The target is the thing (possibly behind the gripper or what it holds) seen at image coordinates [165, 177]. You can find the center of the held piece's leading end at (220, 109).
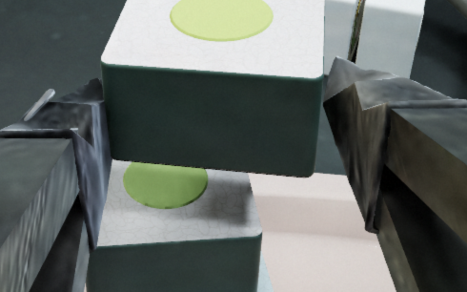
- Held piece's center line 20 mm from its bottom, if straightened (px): (224, 21)
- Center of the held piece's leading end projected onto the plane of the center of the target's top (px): (217, 197)
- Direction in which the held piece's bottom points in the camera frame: [0.04, 0.84, 0.54]

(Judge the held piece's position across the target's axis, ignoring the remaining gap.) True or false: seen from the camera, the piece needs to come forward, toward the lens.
False

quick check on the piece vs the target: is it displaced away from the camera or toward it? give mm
toward the camera, 5.8 mm

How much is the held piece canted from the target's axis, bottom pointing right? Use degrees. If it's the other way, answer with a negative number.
1

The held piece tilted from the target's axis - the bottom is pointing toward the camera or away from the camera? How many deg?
Toward, 1°

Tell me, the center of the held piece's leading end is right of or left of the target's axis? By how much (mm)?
Right, 11.1 mm

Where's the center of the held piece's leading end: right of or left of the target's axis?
Right

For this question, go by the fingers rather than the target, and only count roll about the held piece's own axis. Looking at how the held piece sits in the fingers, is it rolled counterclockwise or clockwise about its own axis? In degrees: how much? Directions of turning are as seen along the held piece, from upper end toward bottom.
Clockwise, 11°

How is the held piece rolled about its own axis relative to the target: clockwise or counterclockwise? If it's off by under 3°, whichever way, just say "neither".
Clockwise
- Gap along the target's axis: 23.5 mm
